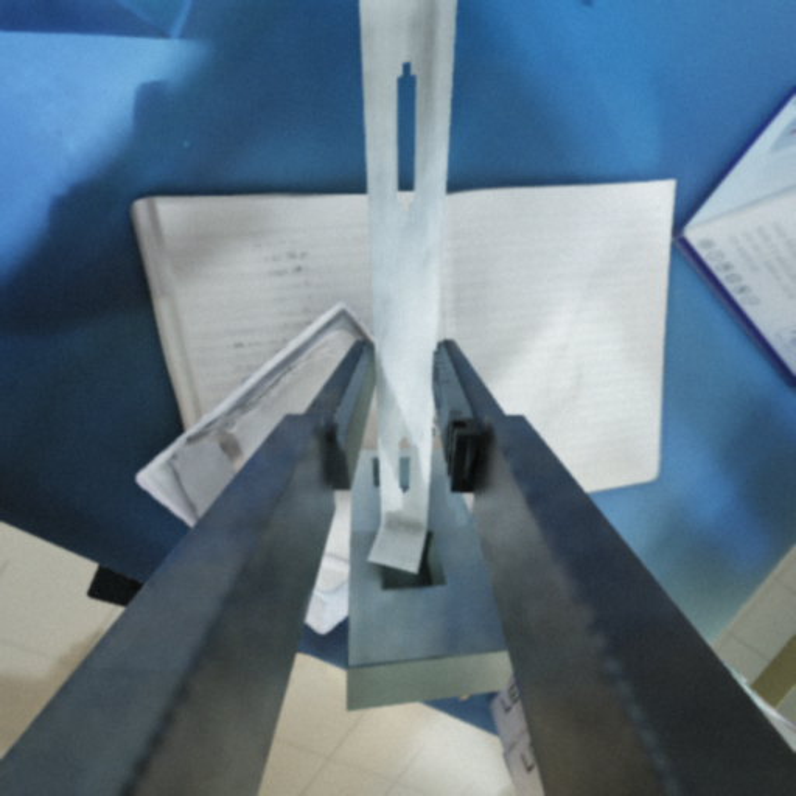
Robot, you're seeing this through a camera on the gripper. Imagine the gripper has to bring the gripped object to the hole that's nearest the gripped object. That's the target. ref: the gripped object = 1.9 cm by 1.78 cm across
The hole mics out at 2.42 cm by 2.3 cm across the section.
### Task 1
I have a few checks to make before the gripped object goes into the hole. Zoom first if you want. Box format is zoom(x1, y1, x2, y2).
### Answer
zoom(270, 390, 510, 630)
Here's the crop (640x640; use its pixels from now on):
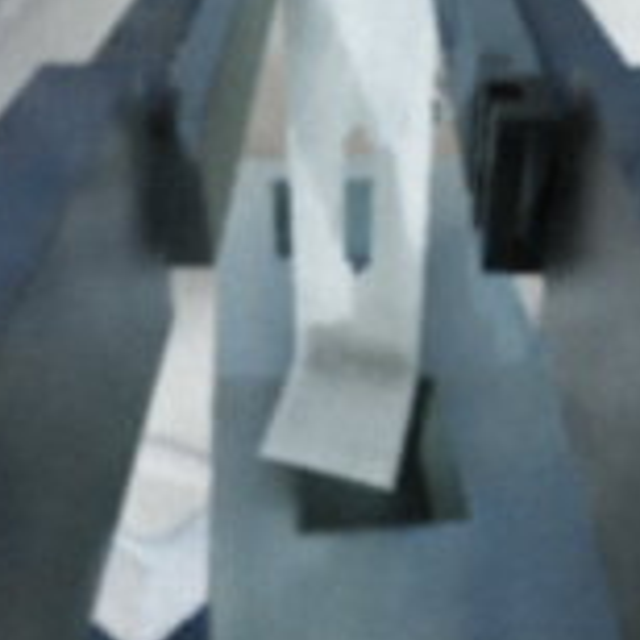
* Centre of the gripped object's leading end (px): [341, 415]
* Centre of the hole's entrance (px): [371, 447]
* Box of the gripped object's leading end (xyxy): [259, 353, 416, 489]
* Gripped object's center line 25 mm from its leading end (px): [341, 290]
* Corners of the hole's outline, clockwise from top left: [285, 384], [433, 376], [471, 521], [295, 534]
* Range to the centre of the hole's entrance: 13.2 cm
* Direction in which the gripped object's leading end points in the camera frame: [0.01, 0.89, 0.45]
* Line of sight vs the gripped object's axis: 36°
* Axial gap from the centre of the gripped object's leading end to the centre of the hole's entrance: 0.45 cm
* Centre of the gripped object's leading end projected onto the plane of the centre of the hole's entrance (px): [339, 435]
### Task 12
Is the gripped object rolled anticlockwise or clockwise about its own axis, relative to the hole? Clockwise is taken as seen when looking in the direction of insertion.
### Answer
Clockwise
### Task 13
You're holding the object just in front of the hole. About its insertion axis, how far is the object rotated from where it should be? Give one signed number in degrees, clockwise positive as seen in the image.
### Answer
+22°
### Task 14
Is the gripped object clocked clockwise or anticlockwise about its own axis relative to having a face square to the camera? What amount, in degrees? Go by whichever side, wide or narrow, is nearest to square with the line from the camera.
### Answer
16° clockwise
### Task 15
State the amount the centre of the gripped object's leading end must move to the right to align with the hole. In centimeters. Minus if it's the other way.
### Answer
0.50
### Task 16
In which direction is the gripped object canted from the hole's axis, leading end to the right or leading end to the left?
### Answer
Right
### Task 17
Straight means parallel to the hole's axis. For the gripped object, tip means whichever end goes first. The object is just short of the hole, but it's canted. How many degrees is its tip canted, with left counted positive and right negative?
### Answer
-5°
